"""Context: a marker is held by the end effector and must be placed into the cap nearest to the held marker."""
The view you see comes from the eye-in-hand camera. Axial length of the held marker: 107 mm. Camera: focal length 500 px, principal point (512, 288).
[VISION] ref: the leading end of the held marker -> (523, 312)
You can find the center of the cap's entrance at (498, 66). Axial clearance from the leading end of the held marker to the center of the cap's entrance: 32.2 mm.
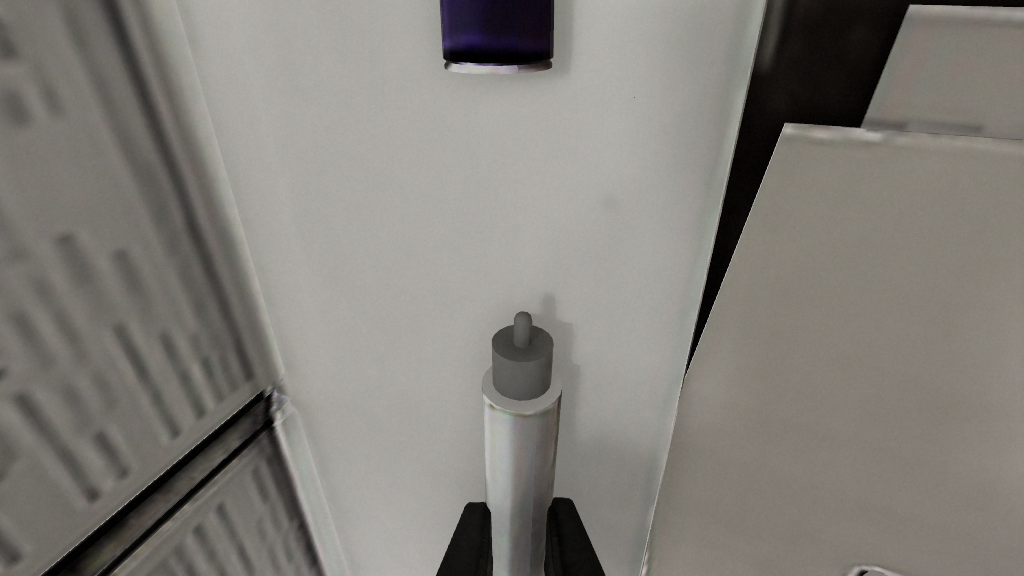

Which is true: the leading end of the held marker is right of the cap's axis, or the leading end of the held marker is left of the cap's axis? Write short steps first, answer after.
Leading end at (523, 312), cap at (498, 66)
Gap along the axis ≈ 32.2 mm
Pushed straight in, it lands at (524, 71)
Its miss has a component of 25.8 px right
Scale that way ≈ 8.67 px/mm
Offset = 25.8 / 8.67 = 3.0 mm
=> Right

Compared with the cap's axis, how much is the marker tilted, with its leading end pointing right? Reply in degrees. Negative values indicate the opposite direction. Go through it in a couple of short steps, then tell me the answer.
Leading end at (523, 312)
50 mm back along its center line: (518, 522)
If it were straight, that would be at (522, 527)
The difference has a component of 3.8 px left
At about 5.11 px/mm, that's 3.8 / 5.11 = 0.7 mm
Its back end leans asin(0.7 / 50) = 1° that way, so its leading end points right
=> 1

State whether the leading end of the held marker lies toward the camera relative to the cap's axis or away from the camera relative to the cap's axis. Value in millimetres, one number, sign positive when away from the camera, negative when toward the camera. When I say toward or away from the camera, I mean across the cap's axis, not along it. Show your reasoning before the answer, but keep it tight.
Leading end at (523, 312), cap at (498, 66)
Gap along the axis ≈ 32.2 mm
Pushed straight in, it lands at (524, 71)
Its miss has a component of 4.5 px toward the camera
Scale that way ≈ 1.1 px/mm
Offset = 4.5 / 1.1 = 4.1 mm
=> -4.1

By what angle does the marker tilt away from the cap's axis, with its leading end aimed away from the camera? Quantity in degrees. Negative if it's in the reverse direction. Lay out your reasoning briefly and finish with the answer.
Leading end at (523, 312)
50 mm back along its center line: (518, 522)
If it were straight, that would be at (522, 527)
The difference has a component of 4.6 px away from the camera
At about 4.67 px/mm, that's 4.6 / 4.67 = 1.0 mm
Its back end leans asin(1.0 / 50) = 1° that way, so its leading end points toward the camera
=> -1

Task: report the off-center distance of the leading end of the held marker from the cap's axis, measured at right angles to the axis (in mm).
5.1
